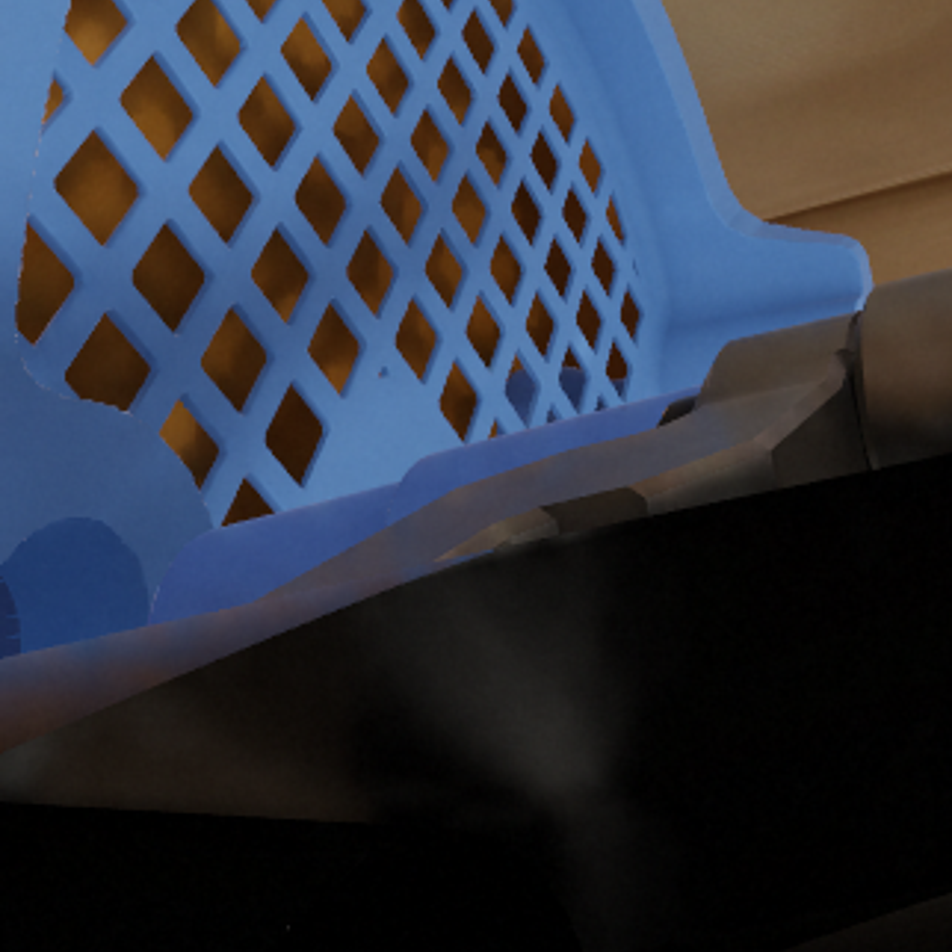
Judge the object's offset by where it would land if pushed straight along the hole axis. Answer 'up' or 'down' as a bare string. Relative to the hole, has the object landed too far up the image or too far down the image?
down
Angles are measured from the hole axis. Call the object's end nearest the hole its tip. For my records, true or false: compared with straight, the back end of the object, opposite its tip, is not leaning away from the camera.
False
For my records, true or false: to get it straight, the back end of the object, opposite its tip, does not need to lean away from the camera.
True
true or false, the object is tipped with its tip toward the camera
true
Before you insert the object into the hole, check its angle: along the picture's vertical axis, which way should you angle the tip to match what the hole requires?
Up
